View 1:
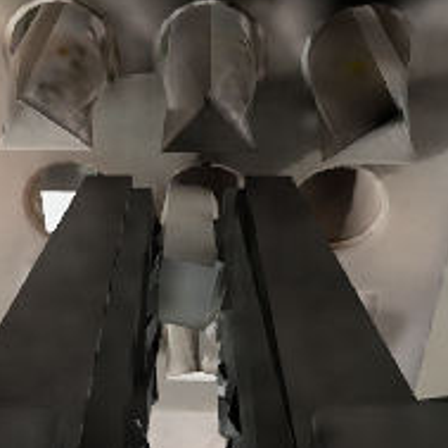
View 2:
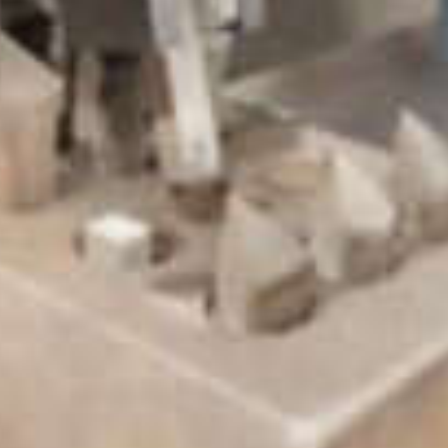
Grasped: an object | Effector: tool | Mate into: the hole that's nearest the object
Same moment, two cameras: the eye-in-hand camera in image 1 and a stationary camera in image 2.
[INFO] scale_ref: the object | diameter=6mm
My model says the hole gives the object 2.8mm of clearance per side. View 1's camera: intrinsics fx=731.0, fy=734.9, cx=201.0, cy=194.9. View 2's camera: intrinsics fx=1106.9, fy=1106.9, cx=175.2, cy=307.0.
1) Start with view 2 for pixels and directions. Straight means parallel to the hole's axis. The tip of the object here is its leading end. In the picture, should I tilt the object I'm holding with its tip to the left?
Yes
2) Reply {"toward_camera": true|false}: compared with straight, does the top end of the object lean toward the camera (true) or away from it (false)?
{"toward_camera": false}
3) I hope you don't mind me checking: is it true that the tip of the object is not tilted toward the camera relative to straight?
No
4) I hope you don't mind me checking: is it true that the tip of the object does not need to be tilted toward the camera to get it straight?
Yes
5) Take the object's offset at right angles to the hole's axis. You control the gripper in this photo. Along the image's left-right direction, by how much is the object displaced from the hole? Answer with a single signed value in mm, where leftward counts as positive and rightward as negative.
+3.1 mm
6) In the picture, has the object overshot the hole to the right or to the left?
It has overshot to the left.
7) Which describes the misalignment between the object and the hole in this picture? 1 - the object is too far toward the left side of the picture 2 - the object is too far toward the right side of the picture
1
